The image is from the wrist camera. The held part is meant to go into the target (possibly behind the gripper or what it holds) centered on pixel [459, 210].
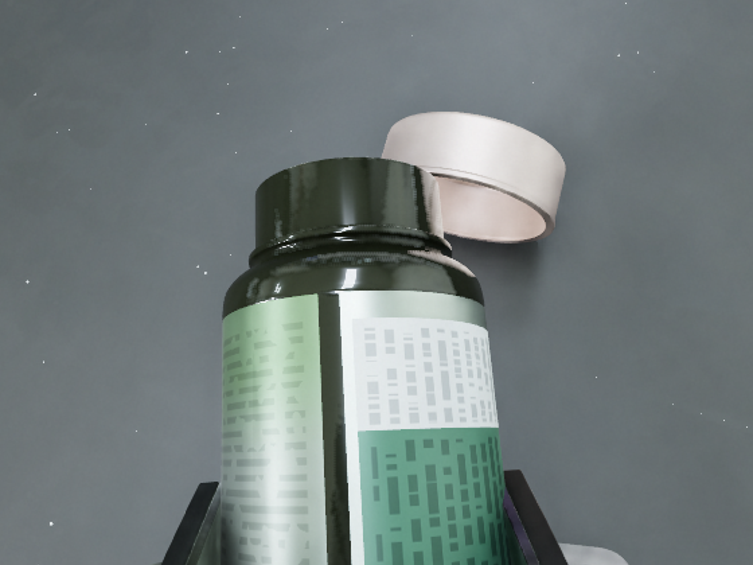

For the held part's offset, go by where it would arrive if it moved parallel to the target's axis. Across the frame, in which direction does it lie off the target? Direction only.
left
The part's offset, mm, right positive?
-31.1 mm
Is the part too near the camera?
Yes
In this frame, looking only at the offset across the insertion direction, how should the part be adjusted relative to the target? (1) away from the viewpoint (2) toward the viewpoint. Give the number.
1
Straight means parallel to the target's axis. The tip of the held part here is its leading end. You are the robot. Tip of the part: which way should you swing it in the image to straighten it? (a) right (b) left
a
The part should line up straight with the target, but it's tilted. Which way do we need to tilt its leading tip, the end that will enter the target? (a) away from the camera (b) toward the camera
b
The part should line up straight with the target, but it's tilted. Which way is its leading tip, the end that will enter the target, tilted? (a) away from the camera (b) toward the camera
a
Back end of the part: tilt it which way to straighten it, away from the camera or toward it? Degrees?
Away from the camera, 4°
